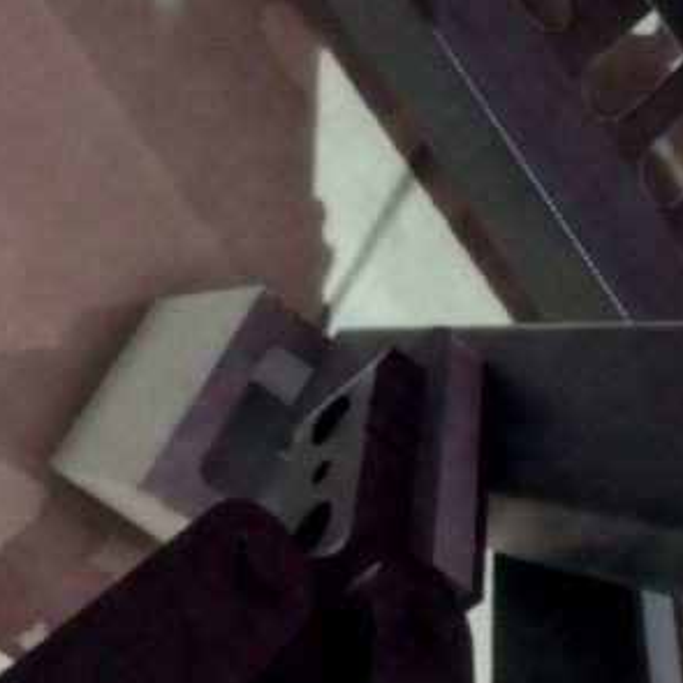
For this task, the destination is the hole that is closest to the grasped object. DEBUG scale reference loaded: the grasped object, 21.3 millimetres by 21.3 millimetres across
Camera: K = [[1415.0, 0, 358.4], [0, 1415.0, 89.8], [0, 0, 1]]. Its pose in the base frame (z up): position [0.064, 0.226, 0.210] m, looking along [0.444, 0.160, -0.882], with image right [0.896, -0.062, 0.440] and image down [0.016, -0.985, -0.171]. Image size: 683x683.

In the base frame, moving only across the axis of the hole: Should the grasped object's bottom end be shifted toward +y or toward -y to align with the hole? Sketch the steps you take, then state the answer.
Move toward the bottom of the picture ≈ 4.7 mm, along [-0.18, -0.98, 0.00]
Move further from the camera ≈ -9.1 mm, along [0.98, -0.18, 0.00]
y: 4.7 × -0.98 + -9.1 × -0.18 = -3.0 mm
Final answer: -y
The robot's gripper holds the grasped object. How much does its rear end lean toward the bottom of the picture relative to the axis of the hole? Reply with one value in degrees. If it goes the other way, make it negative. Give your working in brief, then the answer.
Leading end at [359, 422]
50 mm back along its center line: [545, 445]
If it were straight, that would be at [548, 437]
The difference has a component of 8.3 px toward the bottom of the picture
At about 8.84 px/mm, that's 8.3 / 8.84 = 0.9 mm
Its rear end leans asin(0.9 / 50) = 1° that way, so its leading end points toward the top of the picture
Final answer: 1
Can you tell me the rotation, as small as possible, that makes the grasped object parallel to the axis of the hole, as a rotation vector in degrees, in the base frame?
[-1, 1, 0]
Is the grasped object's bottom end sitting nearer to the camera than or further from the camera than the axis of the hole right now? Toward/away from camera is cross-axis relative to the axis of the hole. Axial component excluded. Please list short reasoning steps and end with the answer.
Leading end at [359, 422], hole at [293, 448]
Gap along the axis ≈ 2.3 mm
Pushed straight in, it lands at [352, 421]
Its miss has a component of 56.4 px further from the camera
Scale that way ≈ 6.16 px/mm
Offset = 56.4 / 6.16 = 9.2 mm
Final answer: further
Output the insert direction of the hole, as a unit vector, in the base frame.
[0.00, 0.00, -1.00]
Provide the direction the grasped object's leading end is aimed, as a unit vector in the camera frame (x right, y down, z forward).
[-0.43, 0.15, 0.89]
